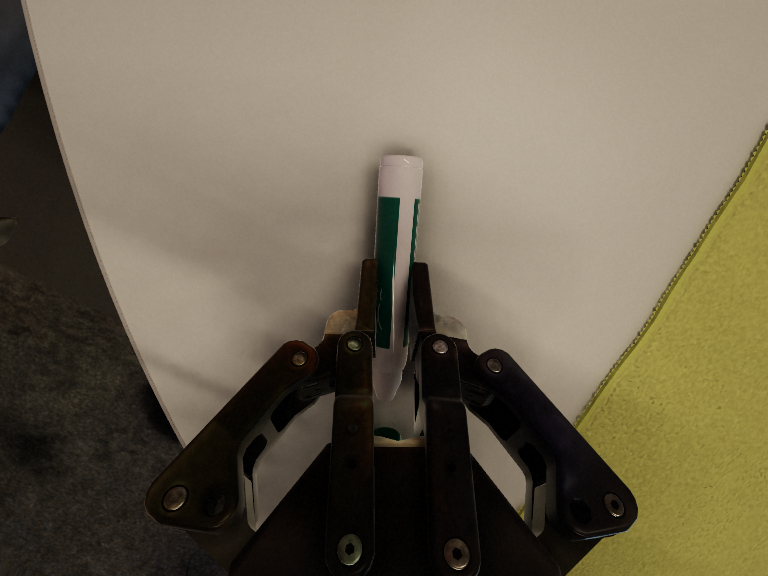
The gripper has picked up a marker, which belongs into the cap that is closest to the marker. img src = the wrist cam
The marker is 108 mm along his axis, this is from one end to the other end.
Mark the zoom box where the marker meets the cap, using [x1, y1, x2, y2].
[310, 280, 490, 460]
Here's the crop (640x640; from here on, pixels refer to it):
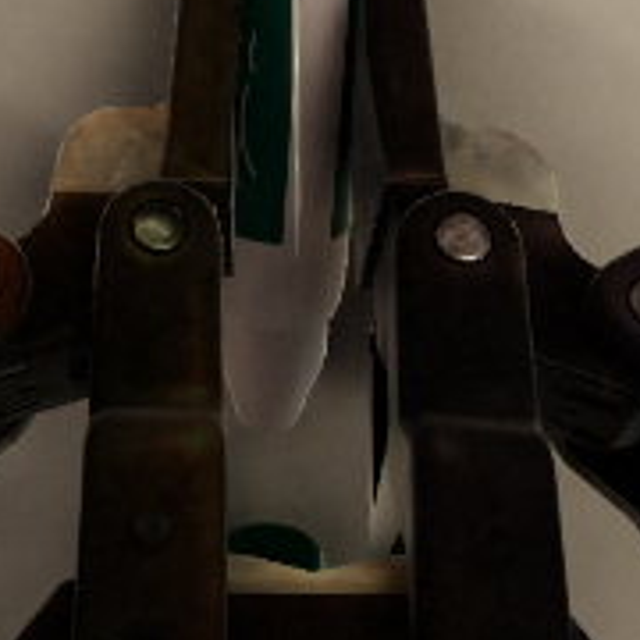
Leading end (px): (266, 416)
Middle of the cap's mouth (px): (265, 556)
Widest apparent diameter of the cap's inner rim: 105 px
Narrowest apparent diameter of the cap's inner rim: 66 px
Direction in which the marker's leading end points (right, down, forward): [-0.06, 0.97, 0.24]
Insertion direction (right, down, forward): [0.00, 0.97, 0.22]
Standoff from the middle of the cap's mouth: 22 mm
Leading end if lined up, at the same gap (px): (266, 410)
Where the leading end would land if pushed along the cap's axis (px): (266, 563)
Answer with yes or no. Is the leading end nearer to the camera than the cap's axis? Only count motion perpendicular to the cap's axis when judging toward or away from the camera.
Yes
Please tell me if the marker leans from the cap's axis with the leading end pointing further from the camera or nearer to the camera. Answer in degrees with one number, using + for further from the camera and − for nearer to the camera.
1
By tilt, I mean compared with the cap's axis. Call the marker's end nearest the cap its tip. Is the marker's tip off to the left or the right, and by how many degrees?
The left, 3°
